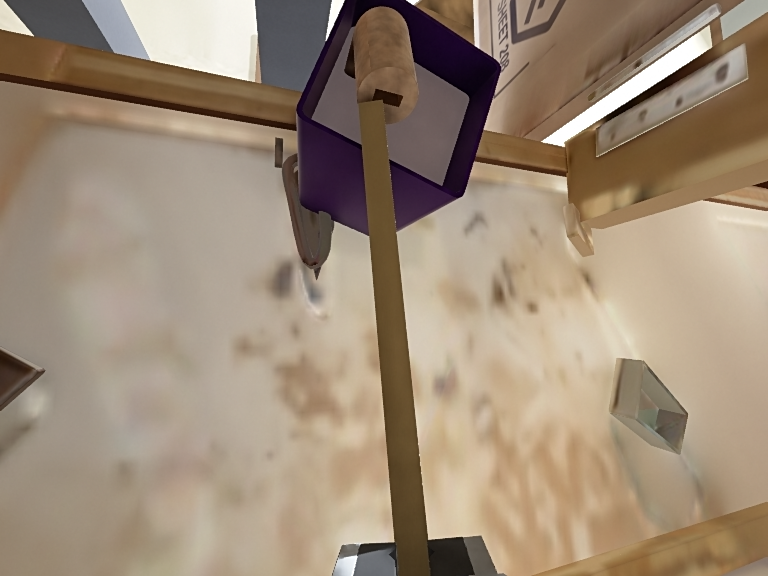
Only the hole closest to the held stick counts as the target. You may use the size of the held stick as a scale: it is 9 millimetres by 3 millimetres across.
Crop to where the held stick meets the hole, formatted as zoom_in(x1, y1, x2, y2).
zoom_in(300, 70, 430, 200)
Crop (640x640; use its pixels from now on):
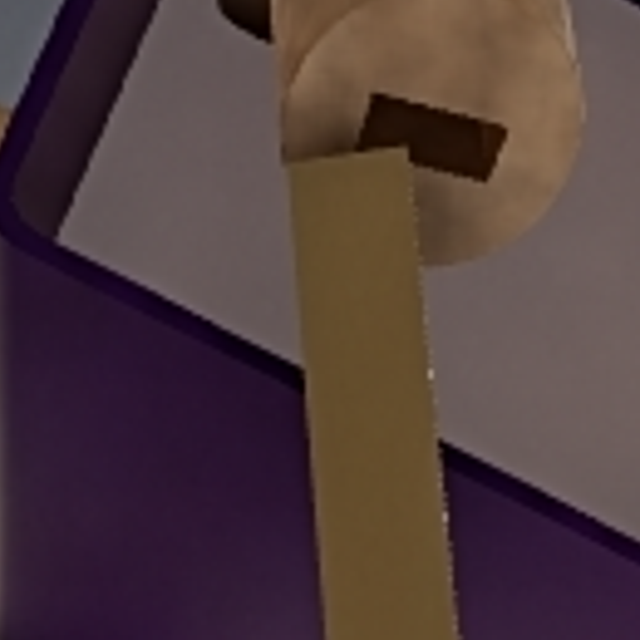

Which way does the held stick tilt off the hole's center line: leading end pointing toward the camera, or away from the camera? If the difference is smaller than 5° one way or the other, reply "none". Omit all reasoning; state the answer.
Toward

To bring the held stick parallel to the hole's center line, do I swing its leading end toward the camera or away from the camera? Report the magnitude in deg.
10° away

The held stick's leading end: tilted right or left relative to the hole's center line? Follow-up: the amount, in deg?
0°

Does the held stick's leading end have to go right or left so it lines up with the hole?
Right

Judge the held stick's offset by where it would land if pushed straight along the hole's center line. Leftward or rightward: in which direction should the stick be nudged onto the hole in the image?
Rightward

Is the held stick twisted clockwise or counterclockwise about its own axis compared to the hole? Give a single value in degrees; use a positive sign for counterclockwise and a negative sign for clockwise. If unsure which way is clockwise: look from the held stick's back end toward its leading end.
24

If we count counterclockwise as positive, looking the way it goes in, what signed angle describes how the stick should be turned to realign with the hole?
-24°
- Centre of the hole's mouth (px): [432, 138]
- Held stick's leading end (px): [349, 170]
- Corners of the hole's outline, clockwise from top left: [372, 91], [510, 127], [488, 183], [354, 150]
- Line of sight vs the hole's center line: 37°
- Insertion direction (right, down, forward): [-0.07, -0.92, 0.38]
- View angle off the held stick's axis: 47°
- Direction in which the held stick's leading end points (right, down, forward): [-0.09, -0.97, 0.23]
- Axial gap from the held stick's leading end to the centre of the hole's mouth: 2.4 mm
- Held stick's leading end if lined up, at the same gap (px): [434, 160]
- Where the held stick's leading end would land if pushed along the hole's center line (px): [347, 148]
